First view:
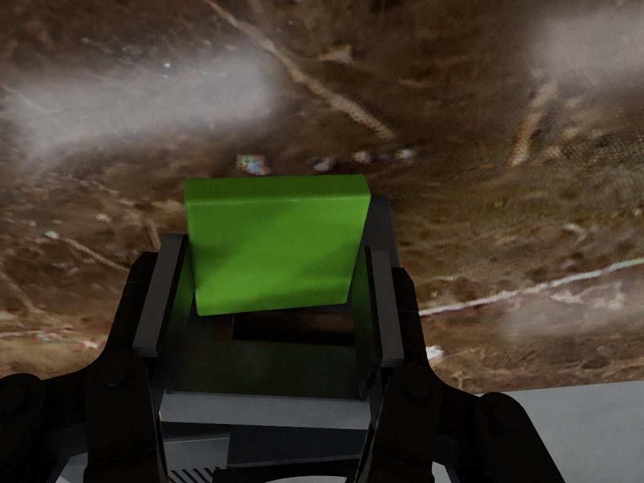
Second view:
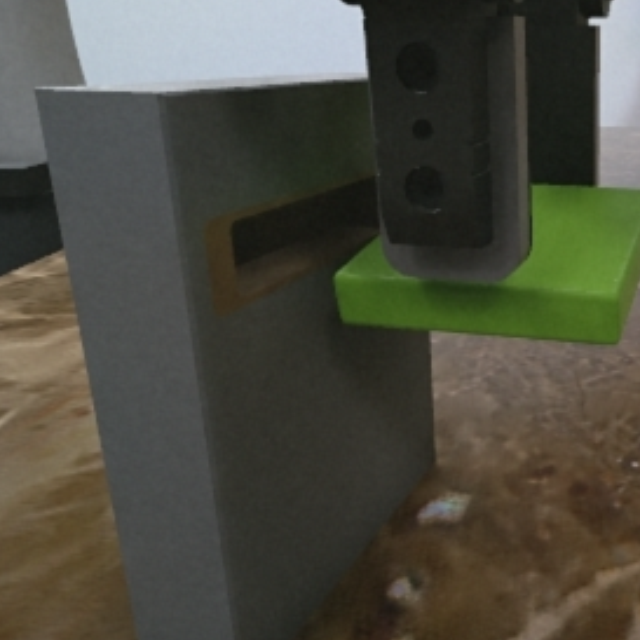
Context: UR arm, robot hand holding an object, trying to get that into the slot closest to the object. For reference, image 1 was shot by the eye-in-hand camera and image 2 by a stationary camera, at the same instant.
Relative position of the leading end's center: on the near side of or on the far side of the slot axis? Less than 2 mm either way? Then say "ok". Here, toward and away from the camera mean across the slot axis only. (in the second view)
far side
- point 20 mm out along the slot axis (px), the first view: (315, 291)

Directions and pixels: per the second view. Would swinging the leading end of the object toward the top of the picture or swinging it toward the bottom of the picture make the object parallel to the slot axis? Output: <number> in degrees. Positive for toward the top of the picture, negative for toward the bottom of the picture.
1

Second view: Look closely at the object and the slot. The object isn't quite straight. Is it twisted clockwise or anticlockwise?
anticlockwise

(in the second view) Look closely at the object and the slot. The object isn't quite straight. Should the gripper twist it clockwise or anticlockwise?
clockwise
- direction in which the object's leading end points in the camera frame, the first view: [-0.12, 0.69, 0.72]
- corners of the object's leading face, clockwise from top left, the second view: (329, 275), (438, 178), (443, 219), (339, 326)
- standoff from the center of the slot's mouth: 7.4 mm
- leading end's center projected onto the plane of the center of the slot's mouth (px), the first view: (271, 312)
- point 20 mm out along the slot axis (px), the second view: (427, 233)

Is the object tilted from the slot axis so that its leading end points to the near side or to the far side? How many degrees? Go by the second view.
0°

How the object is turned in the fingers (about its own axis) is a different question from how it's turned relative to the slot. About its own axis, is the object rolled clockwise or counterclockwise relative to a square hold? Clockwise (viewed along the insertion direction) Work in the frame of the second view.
counterclockwise
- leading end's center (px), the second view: (395, 243)
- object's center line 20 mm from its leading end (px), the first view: (275, 258)
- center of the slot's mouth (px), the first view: (308, 328)
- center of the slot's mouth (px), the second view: (324, 225)
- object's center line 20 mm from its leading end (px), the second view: (492, 249)
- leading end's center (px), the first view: (272, 298)
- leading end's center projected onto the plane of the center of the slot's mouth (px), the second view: (360, 240)
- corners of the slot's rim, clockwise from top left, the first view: (233, 309), (380, 318), (384, 348), (229, 339)
